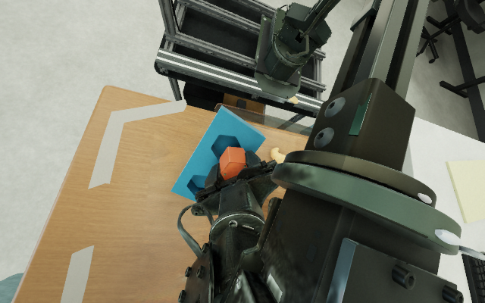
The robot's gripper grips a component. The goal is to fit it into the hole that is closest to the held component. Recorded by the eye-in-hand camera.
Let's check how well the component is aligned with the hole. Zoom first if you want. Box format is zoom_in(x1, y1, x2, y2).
zoom_in(170, 110, 270, 210)
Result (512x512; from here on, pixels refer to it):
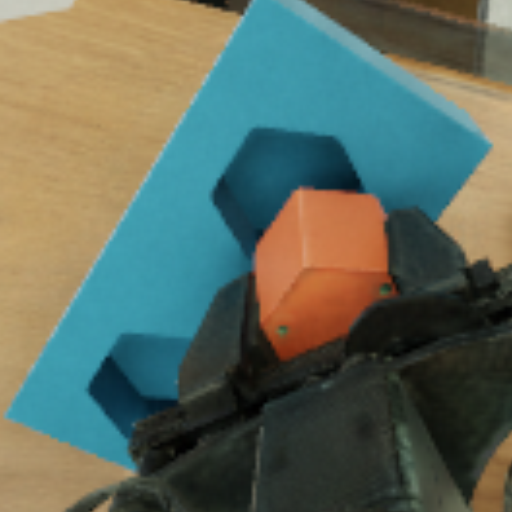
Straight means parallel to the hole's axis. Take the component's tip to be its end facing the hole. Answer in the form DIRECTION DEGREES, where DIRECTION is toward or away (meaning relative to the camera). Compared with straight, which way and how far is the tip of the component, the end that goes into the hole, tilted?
toward 6
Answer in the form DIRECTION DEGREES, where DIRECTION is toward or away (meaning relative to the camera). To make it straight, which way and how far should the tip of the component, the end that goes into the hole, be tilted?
away 6
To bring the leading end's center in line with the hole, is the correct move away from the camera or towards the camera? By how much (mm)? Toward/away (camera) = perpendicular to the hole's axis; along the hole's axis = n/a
14.2 mm towards
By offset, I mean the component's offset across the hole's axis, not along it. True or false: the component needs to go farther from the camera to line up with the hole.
False
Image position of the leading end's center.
(331, 249)
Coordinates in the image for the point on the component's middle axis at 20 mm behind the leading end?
(338, 289)
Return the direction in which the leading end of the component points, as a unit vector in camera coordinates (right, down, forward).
[-0.13, -0.49, 0.86]
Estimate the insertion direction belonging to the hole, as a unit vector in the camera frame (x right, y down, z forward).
[-0.09, -0.39, 0.91]
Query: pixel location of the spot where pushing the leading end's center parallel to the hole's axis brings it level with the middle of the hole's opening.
(331, 242)
